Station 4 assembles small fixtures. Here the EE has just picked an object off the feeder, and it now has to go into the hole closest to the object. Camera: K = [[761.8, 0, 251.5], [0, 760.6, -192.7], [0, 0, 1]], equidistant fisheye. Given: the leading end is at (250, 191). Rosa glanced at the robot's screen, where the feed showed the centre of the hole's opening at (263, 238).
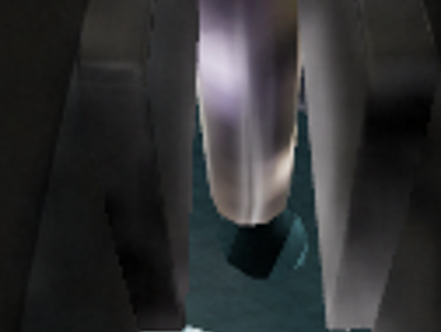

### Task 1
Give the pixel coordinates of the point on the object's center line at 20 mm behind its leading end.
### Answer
(248, 108)
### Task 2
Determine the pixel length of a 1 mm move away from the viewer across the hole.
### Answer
5.9
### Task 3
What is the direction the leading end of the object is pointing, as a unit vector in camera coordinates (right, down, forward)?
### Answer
[0.01, 0.85, 0.53]
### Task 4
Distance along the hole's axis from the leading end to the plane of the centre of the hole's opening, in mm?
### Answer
11.3 mm
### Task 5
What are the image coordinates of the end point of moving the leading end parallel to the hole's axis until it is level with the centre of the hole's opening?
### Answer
(238, 226)
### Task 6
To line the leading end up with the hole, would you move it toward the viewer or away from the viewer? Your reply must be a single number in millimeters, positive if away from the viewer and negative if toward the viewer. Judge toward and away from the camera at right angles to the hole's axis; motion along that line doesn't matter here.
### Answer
-0.6
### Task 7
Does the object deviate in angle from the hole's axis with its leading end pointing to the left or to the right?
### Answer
right
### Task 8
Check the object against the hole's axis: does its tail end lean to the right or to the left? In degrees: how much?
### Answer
left, 9 degrees
